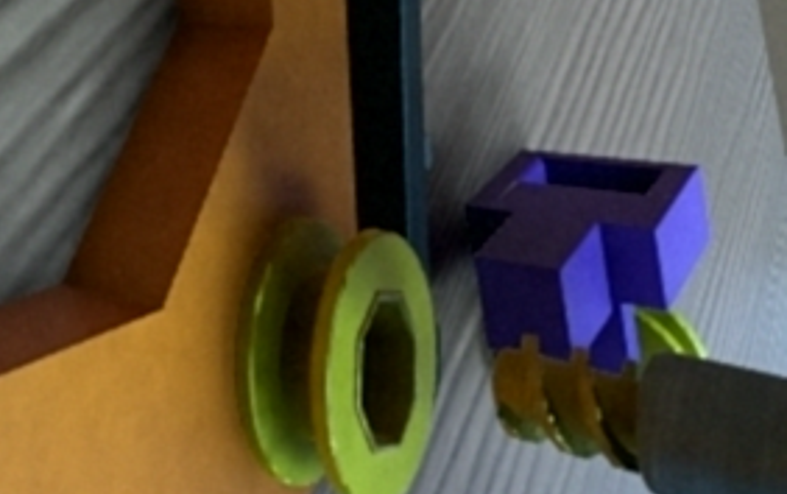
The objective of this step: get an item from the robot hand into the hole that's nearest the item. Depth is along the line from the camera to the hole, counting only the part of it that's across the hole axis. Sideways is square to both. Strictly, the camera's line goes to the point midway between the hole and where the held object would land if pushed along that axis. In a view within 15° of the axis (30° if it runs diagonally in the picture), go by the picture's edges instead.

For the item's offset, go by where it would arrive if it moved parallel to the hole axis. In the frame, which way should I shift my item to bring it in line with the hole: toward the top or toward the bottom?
bottom
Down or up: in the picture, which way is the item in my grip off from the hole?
up
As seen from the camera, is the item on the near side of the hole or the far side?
far
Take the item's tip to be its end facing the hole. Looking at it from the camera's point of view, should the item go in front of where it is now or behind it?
front
